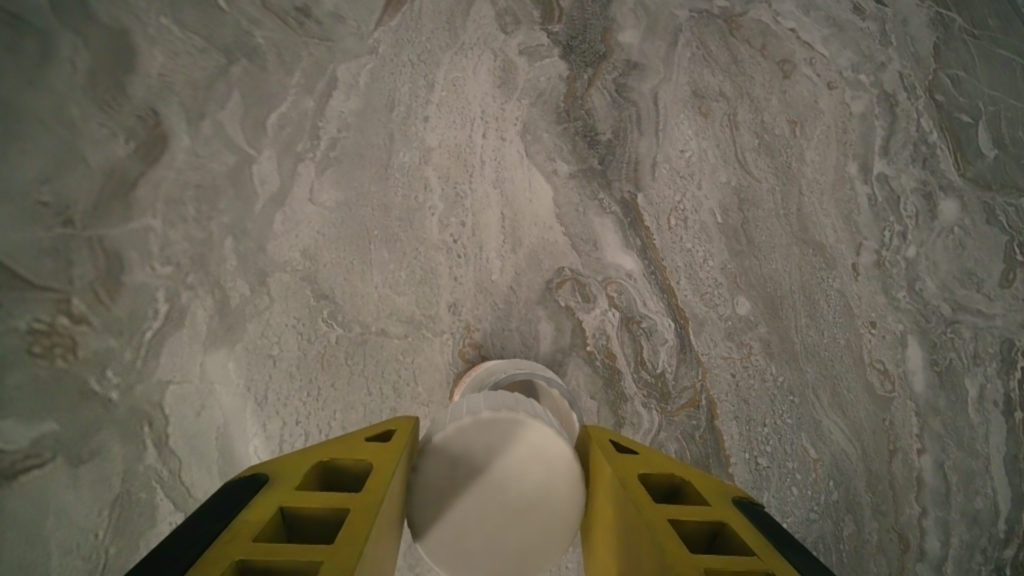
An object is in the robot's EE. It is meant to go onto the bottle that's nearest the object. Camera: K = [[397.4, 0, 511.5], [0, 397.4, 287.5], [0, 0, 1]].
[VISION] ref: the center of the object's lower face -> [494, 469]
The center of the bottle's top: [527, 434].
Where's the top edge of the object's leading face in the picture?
[495, 389]
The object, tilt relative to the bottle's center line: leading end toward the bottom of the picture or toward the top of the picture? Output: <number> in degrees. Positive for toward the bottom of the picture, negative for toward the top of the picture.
-10.9
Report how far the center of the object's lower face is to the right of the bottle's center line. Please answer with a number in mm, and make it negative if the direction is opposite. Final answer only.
-11
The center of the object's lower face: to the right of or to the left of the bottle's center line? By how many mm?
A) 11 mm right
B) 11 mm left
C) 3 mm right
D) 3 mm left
B
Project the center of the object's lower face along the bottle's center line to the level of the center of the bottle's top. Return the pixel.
[490, 459]
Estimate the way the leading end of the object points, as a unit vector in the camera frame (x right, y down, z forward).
[-0.09, -0.01, 1.00]
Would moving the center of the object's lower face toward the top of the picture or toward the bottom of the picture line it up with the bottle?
Up
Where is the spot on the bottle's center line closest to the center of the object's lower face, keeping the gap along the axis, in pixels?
[535, 441]
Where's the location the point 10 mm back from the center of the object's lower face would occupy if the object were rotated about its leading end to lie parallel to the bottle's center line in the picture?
[498, 480]
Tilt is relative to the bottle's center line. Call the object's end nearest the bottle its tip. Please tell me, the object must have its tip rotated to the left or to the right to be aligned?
To the left.
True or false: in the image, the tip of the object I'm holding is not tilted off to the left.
True
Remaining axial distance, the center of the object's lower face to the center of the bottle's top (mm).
Can't tell exactly from nearly end-on: about 3 to 17 mm. A side view would help.
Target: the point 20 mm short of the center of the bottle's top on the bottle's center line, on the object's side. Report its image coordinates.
[543, 448]
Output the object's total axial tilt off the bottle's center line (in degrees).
11.4
